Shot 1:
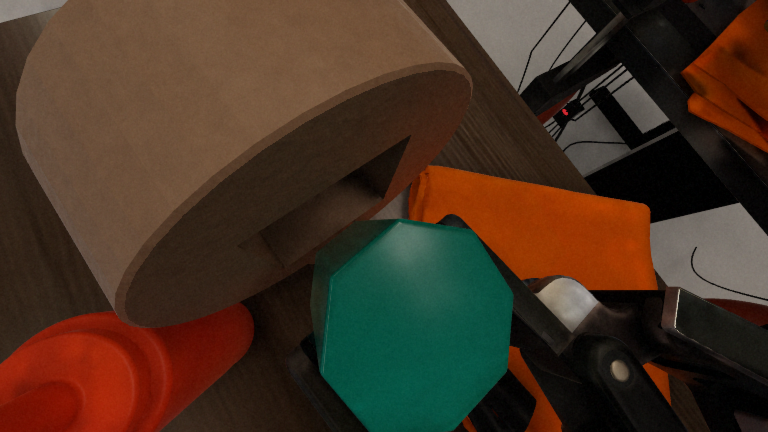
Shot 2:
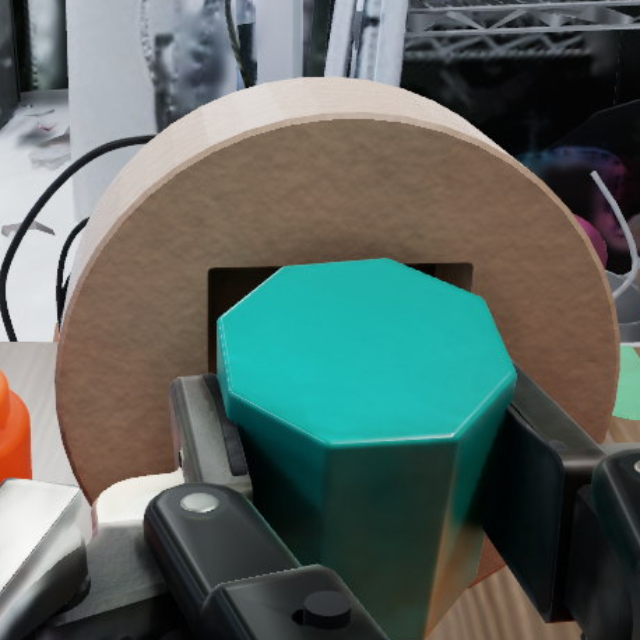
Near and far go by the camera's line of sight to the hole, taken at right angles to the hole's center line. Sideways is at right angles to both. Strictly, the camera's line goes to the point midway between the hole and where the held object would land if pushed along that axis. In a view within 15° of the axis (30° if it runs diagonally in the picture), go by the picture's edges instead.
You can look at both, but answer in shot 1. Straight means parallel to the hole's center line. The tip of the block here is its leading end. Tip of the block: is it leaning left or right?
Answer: Left.
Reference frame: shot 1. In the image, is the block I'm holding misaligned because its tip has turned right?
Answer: No
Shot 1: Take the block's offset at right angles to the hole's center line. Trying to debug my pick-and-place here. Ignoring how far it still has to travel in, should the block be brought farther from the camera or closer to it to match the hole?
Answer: Farther
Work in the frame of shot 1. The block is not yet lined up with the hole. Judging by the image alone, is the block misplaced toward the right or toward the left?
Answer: Toward the left
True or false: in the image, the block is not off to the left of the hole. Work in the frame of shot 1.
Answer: False
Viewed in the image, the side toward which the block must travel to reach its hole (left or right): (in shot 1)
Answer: Right
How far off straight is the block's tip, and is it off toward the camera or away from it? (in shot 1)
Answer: 17°, toward the camera
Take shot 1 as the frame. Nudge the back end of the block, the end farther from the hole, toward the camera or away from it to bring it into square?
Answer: Toward the camera
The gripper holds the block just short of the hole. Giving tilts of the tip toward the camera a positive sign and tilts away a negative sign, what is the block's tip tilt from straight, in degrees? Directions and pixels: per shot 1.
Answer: +17°
